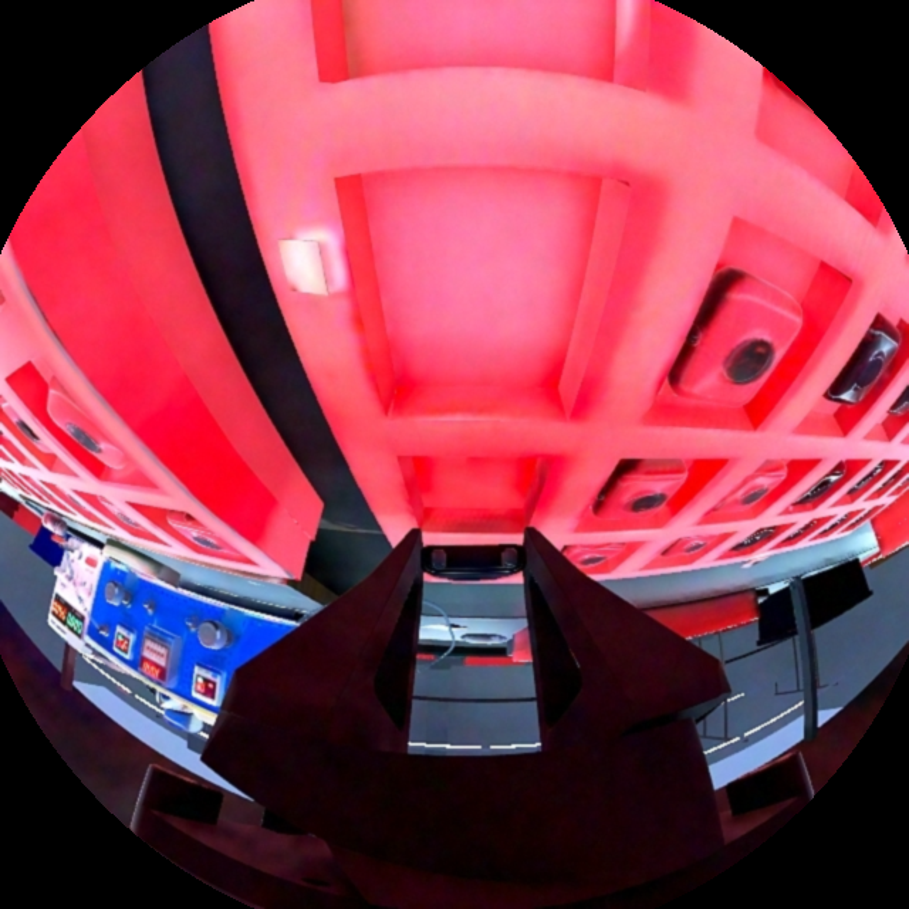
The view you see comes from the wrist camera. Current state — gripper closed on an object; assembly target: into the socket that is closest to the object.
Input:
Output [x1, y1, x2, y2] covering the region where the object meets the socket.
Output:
[340, 380, 650, 690]
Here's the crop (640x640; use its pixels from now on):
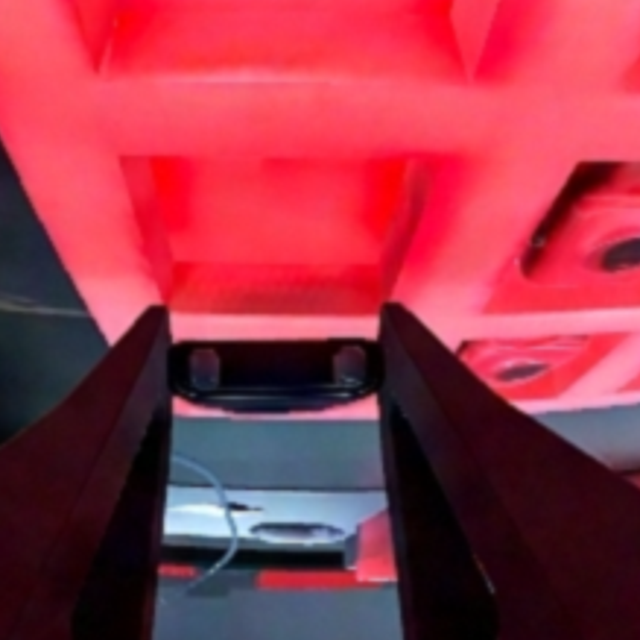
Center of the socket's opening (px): (276, 251)
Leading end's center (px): (273, 353)
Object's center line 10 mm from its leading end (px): (274, 409)
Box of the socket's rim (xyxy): [114, 151, 444, 316]
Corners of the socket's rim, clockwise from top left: (114, 151), (444, 157), (384, 316), (164, 312)
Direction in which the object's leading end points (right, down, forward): [0.00, -0.92, 0.38]
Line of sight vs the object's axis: 84°
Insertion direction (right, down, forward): [0.04, -0.81, 0.58]
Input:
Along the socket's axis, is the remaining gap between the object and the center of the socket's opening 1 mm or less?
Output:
No
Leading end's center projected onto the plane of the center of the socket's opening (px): (275, 263)
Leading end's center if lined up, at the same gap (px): (274, 344)
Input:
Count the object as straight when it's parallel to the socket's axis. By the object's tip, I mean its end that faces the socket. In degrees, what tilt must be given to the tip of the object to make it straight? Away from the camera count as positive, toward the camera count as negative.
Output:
+13°
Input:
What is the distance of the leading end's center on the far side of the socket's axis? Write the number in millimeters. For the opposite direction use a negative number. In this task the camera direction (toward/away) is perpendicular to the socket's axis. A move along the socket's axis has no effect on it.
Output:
4.6
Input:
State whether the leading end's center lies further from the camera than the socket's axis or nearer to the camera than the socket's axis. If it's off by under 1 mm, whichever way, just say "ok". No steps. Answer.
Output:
Further
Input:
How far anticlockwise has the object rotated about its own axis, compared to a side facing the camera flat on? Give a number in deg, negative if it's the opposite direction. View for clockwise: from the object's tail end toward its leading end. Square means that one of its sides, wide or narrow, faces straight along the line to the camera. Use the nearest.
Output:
-1
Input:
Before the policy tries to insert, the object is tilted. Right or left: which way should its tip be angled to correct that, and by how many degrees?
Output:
Right, 2 degrees
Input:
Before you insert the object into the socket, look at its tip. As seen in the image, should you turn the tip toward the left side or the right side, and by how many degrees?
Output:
The right side, 2 degrees
